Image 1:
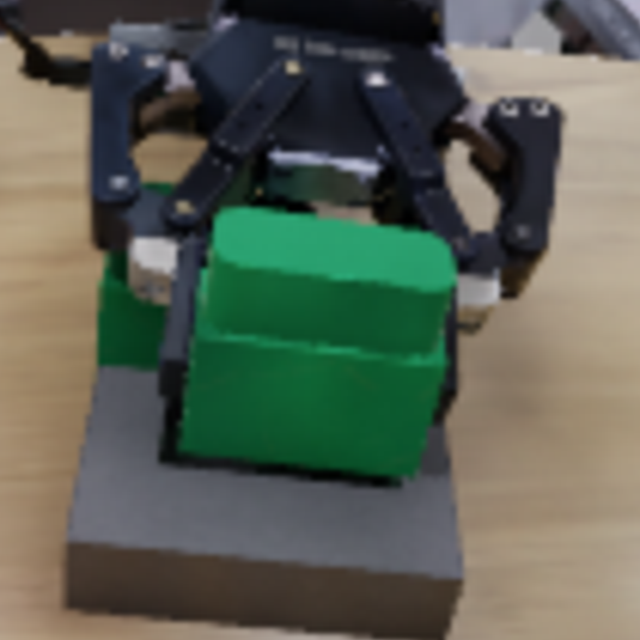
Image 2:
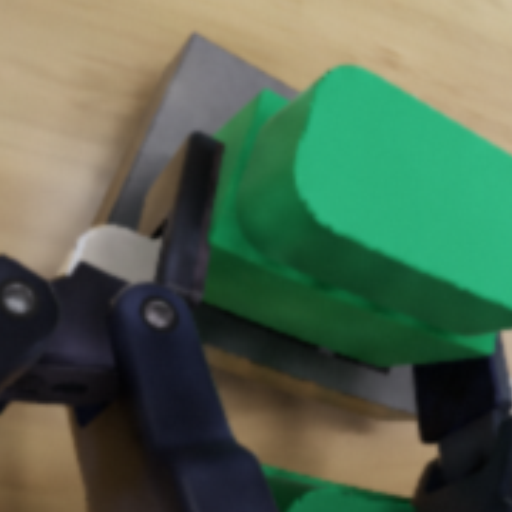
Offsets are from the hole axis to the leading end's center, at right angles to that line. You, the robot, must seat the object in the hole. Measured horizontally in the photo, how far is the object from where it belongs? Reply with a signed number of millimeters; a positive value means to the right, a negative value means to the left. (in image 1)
+4.1 mm
